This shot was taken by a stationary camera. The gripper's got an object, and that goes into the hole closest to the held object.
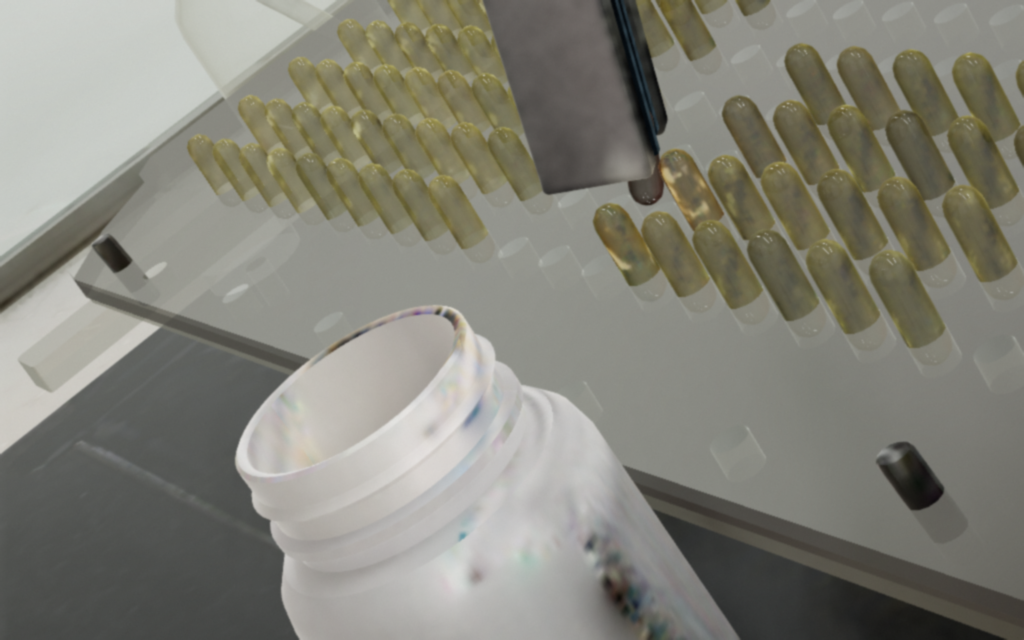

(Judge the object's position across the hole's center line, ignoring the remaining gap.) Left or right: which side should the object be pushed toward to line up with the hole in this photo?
right

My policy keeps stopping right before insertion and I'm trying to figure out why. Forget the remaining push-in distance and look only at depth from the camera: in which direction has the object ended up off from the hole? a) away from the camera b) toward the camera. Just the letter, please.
b

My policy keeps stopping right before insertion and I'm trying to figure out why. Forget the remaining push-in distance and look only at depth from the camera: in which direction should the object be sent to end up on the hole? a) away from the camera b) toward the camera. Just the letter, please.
a

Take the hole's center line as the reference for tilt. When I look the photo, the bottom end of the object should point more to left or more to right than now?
right

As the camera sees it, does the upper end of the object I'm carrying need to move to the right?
No

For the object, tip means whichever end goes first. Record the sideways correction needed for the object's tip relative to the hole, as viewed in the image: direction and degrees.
Right, 18.3°

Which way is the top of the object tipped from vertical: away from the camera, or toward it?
toward
